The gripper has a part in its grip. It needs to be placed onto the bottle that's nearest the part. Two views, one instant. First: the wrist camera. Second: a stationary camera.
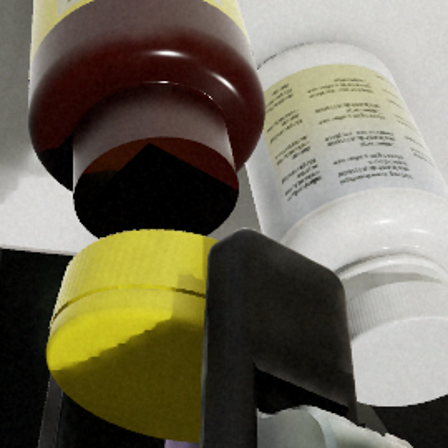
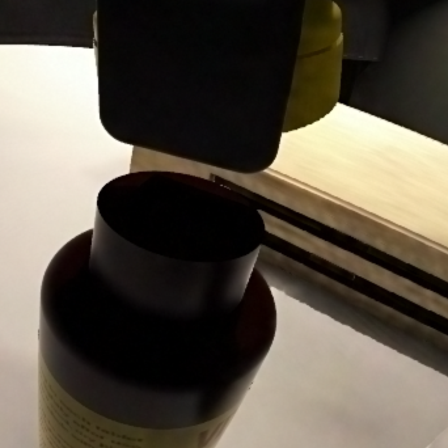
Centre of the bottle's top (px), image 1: [156, 197]
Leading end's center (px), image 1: [180, 303]
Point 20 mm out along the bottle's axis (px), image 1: [166, 284]
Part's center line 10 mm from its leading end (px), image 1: [170, 358]
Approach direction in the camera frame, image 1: [-0.09, -0.60, 0.80]
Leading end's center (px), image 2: [219, 85]
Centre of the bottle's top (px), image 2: [182, 209]
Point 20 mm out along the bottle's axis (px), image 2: [205, 107]
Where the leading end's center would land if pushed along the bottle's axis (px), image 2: [191, 208]
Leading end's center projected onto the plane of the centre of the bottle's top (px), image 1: [166, 196]
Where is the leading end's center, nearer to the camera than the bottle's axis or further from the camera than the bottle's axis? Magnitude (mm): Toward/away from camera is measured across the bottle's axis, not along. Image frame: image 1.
0 mm
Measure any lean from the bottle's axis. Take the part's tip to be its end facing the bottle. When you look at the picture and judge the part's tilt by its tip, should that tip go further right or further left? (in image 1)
The tip should go further left.
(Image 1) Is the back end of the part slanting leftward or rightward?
It slants leftward.
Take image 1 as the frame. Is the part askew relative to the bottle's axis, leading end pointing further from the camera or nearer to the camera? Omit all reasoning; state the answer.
Nearer
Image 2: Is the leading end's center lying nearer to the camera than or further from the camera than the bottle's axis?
Further
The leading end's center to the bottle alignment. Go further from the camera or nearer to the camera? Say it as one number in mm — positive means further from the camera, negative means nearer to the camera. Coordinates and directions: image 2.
-1
